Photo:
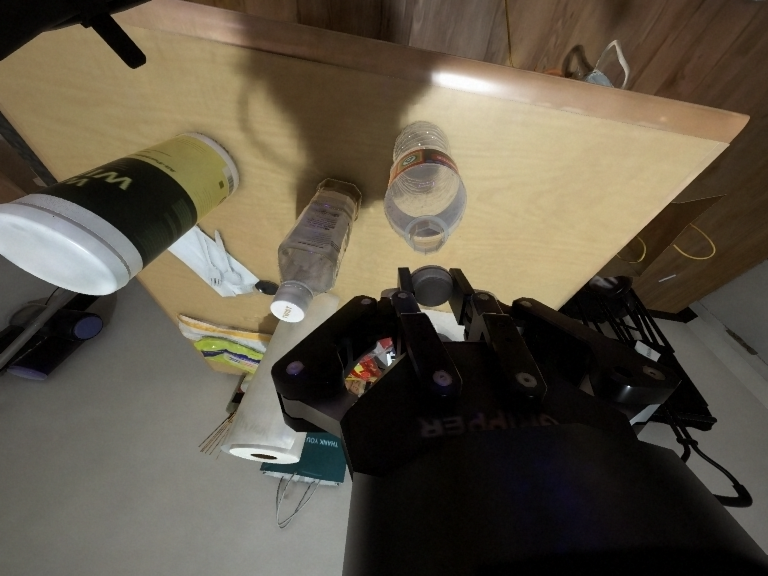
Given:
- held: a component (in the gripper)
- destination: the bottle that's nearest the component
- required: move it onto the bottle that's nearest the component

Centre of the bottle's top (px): (427, 241)
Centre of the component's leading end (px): (429, 282)
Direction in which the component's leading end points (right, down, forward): [0.02, -0.58, 0.81]
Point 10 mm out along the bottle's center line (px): (428, 250)
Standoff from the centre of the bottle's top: 24 mm
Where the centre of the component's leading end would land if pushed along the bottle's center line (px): (427, 259)
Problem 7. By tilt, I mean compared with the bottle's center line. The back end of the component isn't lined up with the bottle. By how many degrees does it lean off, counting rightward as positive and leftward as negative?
+6°
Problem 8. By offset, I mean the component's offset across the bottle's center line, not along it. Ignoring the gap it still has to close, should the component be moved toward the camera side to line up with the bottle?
Yes
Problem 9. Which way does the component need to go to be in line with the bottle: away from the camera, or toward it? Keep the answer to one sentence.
It needs to go toward the camera.
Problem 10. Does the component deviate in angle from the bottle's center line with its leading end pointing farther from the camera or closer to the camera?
Farther
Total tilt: 10 degrees
